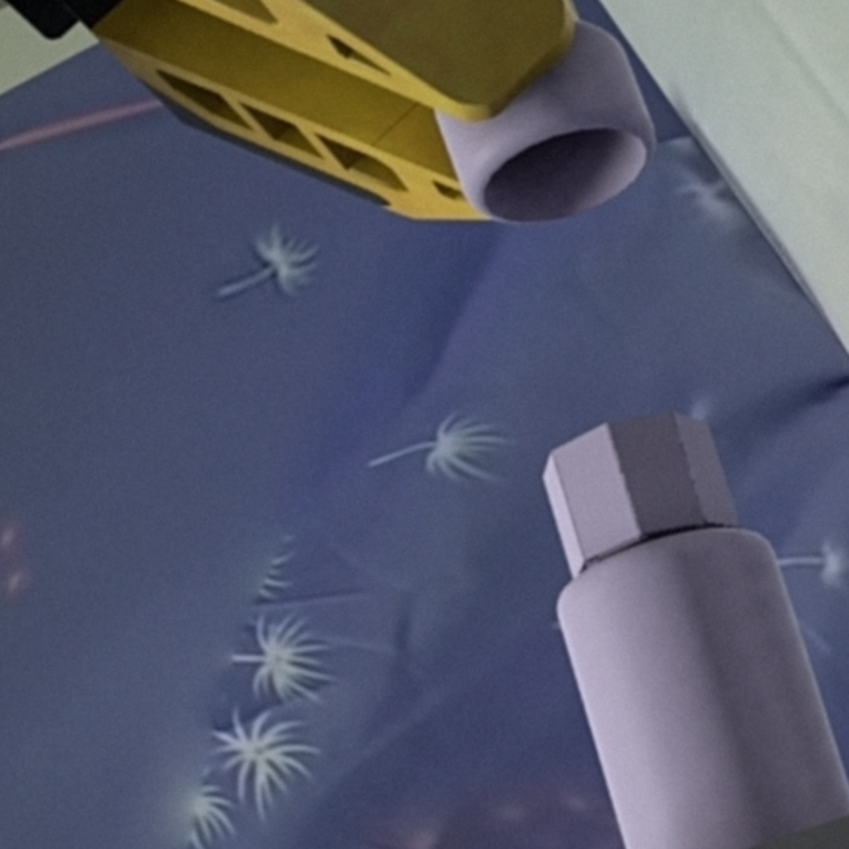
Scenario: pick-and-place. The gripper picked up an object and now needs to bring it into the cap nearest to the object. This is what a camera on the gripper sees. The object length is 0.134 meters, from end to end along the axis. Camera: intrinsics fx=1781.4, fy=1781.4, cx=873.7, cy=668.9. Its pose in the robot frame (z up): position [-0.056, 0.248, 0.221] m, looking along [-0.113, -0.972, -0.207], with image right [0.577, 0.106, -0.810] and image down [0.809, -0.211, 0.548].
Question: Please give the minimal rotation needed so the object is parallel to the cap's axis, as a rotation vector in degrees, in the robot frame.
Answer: [0, 3, -1]

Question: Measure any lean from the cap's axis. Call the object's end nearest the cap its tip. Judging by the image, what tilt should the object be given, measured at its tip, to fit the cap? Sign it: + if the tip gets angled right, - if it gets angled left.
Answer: -3°

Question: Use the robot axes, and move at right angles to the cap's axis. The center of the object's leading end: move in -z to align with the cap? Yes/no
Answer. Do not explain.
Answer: yes

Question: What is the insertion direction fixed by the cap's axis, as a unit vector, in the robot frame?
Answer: [-0.97, 0.00, -0.25]

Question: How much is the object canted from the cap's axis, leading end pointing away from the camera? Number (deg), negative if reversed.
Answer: 1

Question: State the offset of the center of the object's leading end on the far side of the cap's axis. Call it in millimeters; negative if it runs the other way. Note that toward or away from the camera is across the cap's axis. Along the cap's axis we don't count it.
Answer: -11.8

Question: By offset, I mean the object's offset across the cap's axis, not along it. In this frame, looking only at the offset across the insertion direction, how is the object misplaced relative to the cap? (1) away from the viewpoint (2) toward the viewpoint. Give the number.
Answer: 2

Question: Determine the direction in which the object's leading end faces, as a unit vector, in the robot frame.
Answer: [-0.95, -0.02, -0.30]
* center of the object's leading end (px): [625, 449]
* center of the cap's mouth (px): [565, 176]
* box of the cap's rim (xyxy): [482, 127, 645, 222]
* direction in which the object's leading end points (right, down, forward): [-0.30, -0.93, 0.19]

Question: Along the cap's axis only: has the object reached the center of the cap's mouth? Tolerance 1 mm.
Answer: no
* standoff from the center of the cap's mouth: 35.0 mm
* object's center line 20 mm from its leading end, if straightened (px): [695, 637]
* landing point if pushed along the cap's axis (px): [508, 136]
